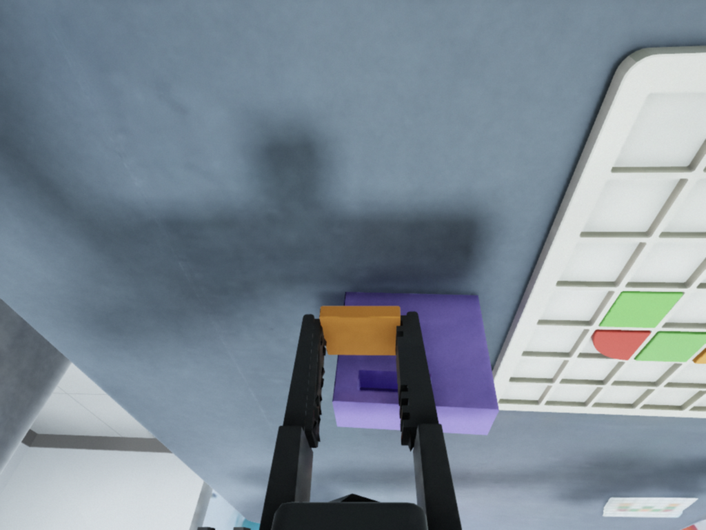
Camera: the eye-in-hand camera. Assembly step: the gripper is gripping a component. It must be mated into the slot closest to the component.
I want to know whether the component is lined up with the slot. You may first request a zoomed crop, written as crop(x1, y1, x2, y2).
crop(260, 260, 480, 480)
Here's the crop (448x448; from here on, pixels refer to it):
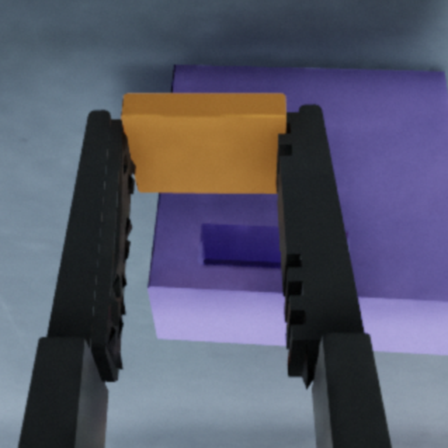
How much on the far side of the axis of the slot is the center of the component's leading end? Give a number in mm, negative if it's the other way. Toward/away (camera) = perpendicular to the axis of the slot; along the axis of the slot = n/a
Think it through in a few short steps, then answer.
Leading end at (209, 182), slot at (273, 246)
Gap along the axis ≈ 26.2 mm
Pushed straight in, it lands at (214, 251)
Its miss has a component of 5.4 px towards the camera
Scale that way ≈ 4.46 px/mm
Offset = 5.4 / 4.46 = 1.2 mm
=> -1.2
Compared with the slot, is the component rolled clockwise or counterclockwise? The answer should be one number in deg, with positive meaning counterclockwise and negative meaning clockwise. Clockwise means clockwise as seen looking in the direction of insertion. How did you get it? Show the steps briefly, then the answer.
Across its leading end, its midline runs from (138, 182) to (281, 183)
Matched to the slot, that would run from (139, 179) to (281, 185)
So it's rolled about 2° counterclockwise
=> 2
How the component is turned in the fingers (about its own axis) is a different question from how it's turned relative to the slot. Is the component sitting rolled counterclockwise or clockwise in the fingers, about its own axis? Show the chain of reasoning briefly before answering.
Across its leading end, its midline runs from (138, 182) to (281, 183)
Square in the fingers, that would run from (138, 183) to (281, 181)
So it's rolled about 2° clockwise
=> clockwise
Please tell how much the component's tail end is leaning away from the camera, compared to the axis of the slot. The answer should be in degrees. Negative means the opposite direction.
-4
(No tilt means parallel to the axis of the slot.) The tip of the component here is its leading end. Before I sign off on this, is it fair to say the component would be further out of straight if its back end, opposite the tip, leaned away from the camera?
No
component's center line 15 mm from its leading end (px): (206, 140)
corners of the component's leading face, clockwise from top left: (139, 171), (280, 172), (281, 194), (137, 193)
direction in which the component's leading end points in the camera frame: [0.06, 0.64, 0.77]
